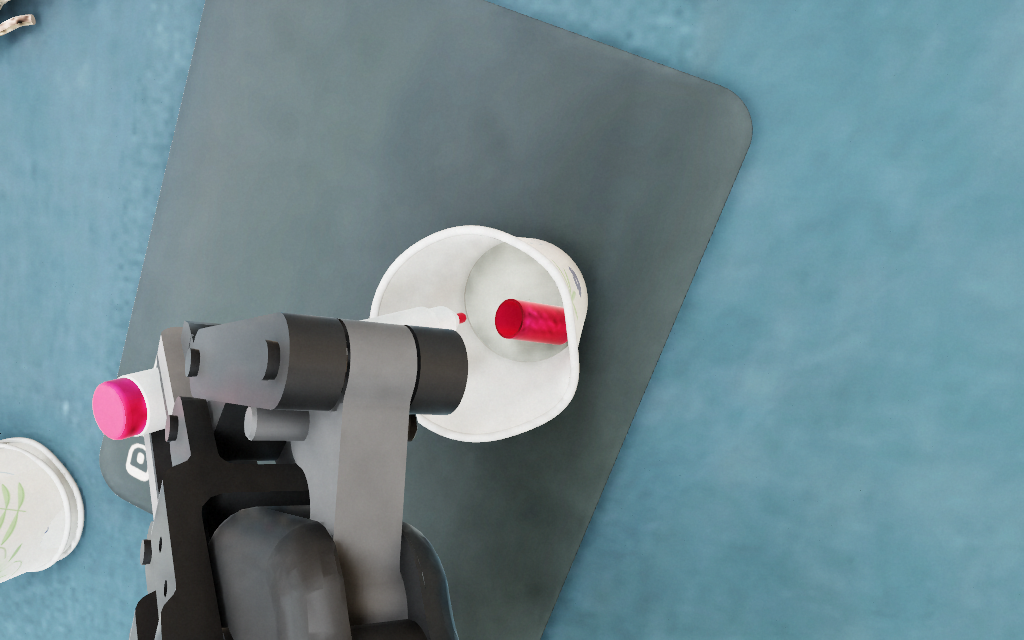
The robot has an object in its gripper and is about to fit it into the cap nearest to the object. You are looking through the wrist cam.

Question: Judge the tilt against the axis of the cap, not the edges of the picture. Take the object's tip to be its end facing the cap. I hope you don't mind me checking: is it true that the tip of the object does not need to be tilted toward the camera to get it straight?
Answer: No
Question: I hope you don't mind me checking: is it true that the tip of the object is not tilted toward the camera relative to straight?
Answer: Yes
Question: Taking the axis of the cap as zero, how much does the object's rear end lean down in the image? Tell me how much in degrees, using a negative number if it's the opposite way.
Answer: 13
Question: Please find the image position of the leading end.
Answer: [463, 317]
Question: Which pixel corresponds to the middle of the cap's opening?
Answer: [508, 318]
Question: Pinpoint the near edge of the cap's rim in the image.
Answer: [521, 320]
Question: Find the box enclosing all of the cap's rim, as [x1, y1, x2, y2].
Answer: [496, 301, 521, 336]
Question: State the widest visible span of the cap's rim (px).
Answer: 35
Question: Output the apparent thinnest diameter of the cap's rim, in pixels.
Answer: 25
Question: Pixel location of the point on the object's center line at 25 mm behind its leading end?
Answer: [421, 328]
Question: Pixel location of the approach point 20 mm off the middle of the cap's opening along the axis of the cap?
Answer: [471, 313]
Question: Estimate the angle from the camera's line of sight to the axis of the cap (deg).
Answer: 44
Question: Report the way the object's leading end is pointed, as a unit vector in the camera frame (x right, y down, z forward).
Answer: [0.51, -0.15, 0.85]
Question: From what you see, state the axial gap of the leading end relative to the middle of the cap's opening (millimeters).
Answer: 23.1
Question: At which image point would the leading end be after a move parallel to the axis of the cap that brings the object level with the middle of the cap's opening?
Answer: [507, 323]
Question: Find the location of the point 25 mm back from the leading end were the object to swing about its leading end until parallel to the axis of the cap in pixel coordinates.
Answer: [410, 309]
